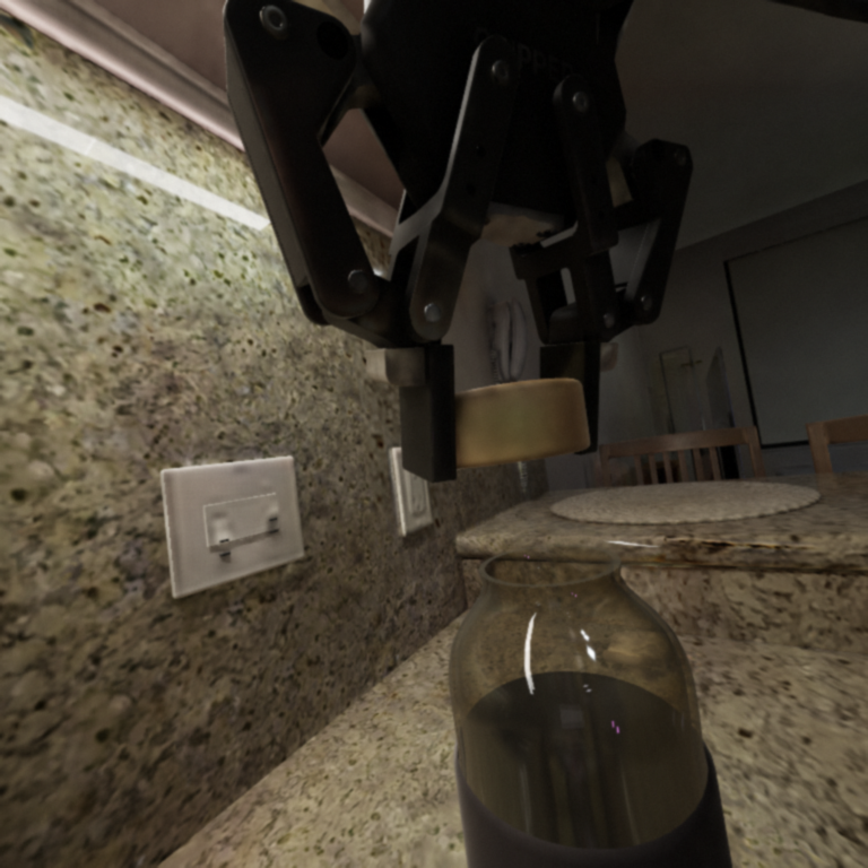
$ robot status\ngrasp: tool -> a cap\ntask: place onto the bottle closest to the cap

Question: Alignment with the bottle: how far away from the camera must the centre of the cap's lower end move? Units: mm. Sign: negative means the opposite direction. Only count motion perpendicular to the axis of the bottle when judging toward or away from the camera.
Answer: -5.3
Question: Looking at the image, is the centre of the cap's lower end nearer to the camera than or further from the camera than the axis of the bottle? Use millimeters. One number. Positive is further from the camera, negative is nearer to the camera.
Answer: 5.3
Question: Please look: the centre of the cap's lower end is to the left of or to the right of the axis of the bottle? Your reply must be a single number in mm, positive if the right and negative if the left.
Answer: -6.8
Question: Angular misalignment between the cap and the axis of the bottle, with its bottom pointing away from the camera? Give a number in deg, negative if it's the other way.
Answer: 1
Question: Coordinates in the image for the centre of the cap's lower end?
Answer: (508, 458)
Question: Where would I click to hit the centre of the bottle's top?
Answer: (546, 562)
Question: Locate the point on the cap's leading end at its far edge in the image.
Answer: (509, 454)
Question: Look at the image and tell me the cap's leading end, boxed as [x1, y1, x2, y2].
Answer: [431, 448, 590, 470]
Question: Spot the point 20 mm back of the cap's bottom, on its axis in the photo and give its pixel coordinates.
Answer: (499, 397)
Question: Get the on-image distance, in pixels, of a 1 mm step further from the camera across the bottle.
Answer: 1.0
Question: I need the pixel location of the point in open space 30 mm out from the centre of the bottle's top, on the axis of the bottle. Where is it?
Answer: (531, 462)
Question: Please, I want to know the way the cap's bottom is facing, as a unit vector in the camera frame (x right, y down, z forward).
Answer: [0.13, 0.99, -0.03]
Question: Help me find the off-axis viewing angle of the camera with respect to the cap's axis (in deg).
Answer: 87°
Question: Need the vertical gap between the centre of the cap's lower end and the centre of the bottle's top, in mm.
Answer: 31.8 mm
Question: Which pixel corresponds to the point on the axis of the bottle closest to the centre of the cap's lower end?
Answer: (530, 456)
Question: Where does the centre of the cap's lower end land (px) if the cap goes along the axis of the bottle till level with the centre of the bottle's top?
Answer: (523, 558)
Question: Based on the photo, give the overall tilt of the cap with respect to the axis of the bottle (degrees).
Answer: 2°
